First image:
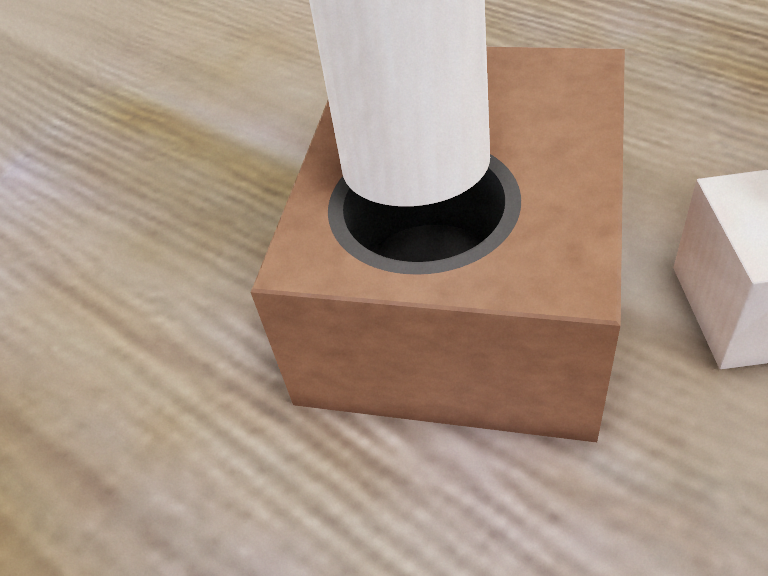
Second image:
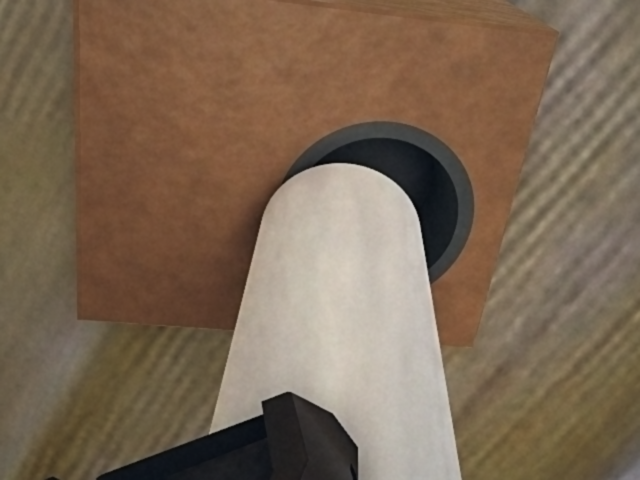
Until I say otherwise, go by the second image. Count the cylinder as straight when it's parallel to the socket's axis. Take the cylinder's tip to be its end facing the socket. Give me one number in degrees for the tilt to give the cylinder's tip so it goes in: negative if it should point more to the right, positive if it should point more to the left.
+6.6°
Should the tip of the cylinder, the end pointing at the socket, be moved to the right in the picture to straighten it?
No
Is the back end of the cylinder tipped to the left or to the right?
left
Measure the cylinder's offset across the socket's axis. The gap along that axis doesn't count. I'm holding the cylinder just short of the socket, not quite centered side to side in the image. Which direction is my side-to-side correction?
Rightward.
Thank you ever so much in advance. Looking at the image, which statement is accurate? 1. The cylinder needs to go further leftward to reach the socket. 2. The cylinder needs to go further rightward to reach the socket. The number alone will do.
2
